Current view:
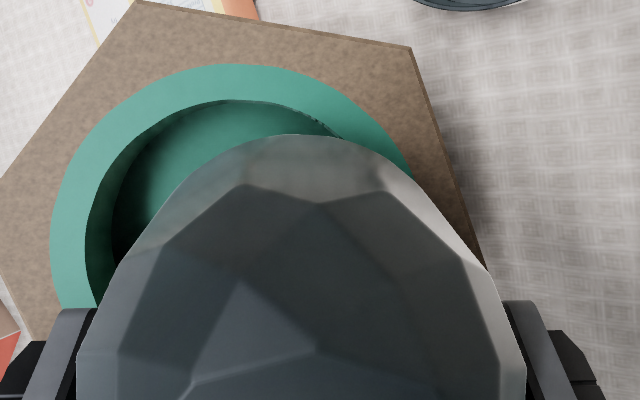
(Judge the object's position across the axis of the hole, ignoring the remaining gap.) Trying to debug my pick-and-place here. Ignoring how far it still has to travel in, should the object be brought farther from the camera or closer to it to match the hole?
Closer
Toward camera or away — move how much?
3.2 mm toward the camera.
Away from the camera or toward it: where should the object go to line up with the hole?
Toward it
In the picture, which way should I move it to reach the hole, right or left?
left
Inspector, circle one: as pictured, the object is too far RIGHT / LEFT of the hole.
Right
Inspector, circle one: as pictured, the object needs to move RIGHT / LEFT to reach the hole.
Left
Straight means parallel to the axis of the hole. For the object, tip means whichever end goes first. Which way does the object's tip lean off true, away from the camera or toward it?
Toward
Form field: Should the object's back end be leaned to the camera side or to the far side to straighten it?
The back end should be leaned 7.2° to the camera side.
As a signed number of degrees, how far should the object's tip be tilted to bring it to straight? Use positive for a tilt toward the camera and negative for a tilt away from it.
-7.2°
